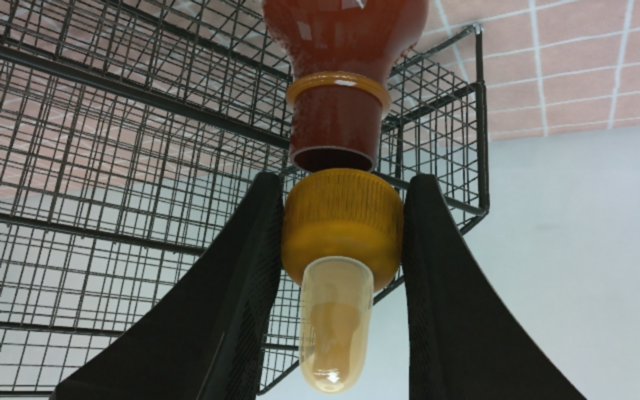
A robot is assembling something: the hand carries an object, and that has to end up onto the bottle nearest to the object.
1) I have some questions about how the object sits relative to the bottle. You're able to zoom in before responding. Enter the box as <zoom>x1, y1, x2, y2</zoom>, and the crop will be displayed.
<zoom>250, 40, 610, 400</zoom>
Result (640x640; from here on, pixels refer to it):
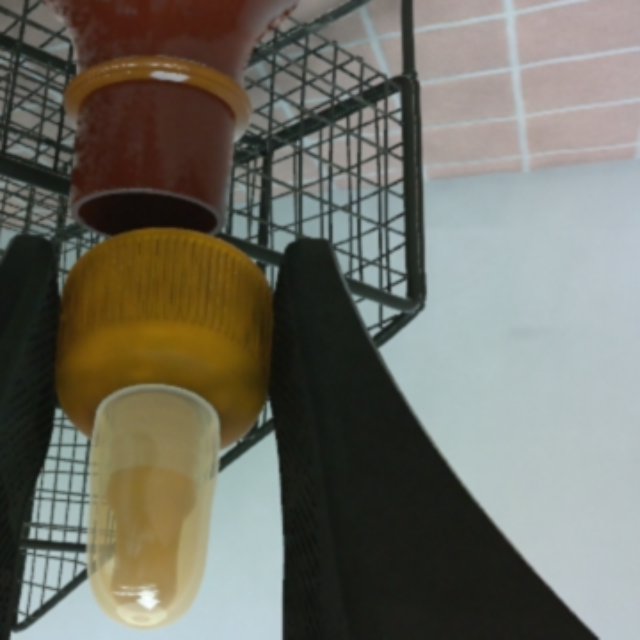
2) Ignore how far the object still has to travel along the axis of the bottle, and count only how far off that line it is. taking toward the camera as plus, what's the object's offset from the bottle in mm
-4.6 mm
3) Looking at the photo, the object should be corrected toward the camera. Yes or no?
Yes
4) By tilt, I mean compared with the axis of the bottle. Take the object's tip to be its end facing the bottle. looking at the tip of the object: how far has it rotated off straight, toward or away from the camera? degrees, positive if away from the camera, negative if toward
+27.6°
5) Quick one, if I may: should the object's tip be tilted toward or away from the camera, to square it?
Toward
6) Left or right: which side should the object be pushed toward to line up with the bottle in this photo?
left
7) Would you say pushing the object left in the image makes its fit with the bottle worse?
No
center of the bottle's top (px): (147,219)
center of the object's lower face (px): (167,303)
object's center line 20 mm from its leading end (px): (159,409)
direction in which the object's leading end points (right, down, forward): [0.09, -0.72, 0.69]
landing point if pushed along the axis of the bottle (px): (172,231)
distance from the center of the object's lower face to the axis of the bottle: 6.1 mm
